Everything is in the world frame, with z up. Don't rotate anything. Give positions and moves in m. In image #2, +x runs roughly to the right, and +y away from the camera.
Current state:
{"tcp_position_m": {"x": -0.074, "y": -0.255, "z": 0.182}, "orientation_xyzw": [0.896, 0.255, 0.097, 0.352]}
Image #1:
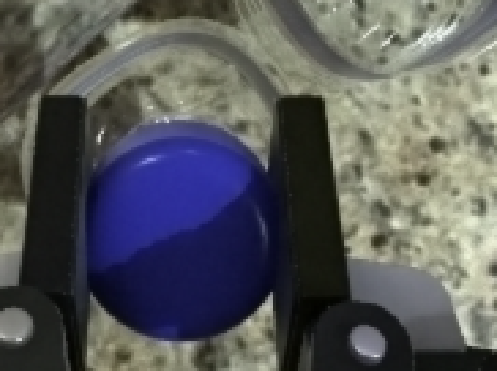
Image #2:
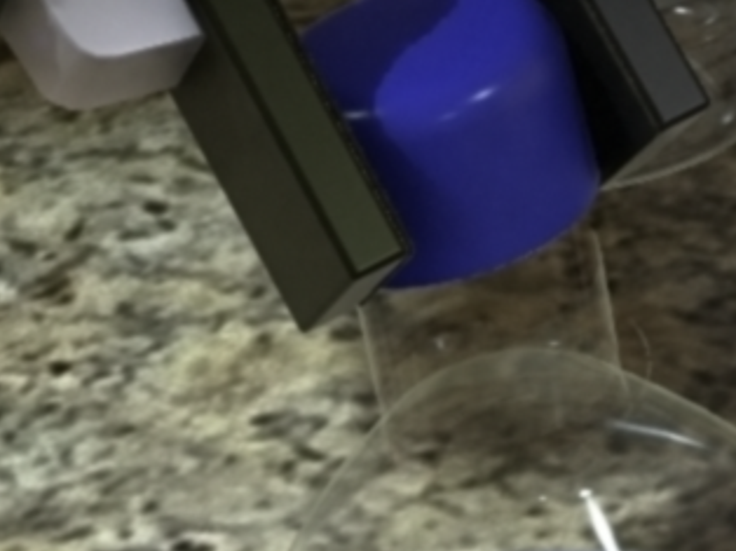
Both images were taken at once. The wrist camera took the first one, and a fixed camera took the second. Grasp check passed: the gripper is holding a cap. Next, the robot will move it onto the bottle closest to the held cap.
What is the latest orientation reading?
[0.896, 0.255, 0.097, 0.352]

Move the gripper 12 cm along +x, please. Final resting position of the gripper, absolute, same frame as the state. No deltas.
{"x": 0.046, "y": -0.255, "z": 0.182}

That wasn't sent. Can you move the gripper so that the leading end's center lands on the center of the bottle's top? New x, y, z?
{"x": -0.072, "y": -0.259, "z": 0.177}
